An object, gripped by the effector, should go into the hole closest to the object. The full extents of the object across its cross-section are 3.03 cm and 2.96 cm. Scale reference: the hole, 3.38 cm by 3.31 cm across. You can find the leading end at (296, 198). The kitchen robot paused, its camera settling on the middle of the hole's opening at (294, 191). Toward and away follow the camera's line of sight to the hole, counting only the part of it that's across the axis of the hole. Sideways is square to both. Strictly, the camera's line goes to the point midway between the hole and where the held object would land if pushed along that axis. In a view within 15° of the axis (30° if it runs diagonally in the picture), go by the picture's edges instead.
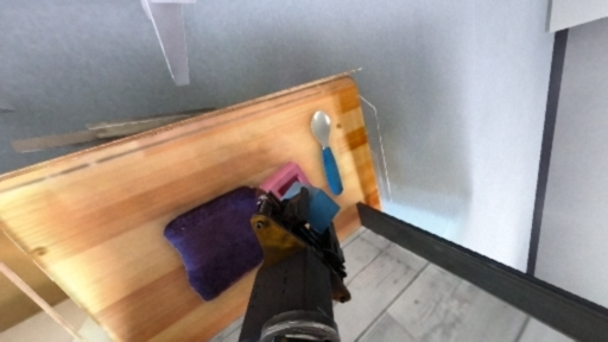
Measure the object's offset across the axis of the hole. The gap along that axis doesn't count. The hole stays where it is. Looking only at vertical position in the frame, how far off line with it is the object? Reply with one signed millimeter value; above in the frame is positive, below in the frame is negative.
-6 mm

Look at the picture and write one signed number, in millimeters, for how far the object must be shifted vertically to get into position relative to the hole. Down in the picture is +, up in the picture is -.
-6 mm

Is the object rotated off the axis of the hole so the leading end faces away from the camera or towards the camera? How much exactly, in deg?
7 degrees away

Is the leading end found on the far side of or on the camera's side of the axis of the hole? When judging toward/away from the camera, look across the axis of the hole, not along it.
camera's side

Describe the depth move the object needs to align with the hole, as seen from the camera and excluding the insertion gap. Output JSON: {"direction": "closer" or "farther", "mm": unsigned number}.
{"direction": "farther", "mm": 5}

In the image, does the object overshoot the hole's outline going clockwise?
No.

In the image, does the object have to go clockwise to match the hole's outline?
Yes.
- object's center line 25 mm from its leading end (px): (305, 203)
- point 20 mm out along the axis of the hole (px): (301, 195)

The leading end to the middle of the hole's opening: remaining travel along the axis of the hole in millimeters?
Unclear at this size: about 4 to 30 mm. A closer look would help.
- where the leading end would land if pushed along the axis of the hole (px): (288, 193)
